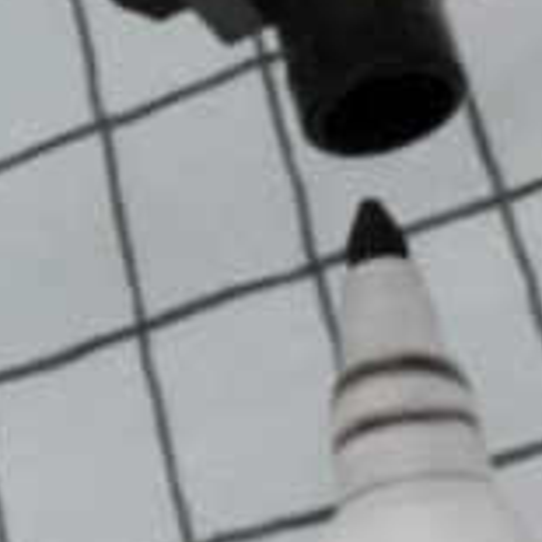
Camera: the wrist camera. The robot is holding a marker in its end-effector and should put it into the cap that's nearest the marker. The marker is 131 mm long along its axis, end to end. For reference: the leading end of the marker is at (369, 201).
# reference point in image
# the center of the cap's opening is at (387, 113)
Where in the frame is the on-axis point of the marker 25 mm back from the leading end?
(411, 464)
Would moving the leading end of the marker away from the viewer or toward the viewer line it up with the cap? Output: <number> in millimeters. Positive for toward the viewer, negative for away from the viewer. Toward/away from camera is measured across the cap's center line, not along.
-3.7
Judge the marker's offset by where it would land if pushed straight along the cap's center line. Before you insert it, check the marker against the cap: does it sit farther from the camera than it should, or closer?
Closer
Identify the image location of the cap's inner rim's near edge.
(376, 78)
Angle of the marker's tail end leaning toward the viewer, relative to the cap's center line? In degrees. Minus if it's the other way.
9.7
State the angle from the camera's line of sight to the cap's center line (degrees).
60.5°
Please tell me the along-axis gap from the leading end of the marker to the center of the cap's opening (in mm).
9.8 mm
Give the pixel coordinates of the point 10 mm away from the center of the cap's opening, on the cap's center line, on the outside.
(419, 206)
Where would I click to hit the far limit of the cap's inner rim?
(396, 144)
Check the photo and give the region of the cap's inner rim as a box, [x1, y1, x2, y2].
[320, 71, 453, 151]
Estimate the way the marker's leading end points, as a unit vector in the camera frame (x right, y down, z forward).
[-0.12, -0.84, 0.53]
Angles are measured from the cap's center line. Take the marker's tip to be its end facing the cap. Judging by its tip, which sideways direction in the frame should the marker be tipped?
Left
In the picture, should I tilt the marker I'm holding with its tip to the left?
Yes
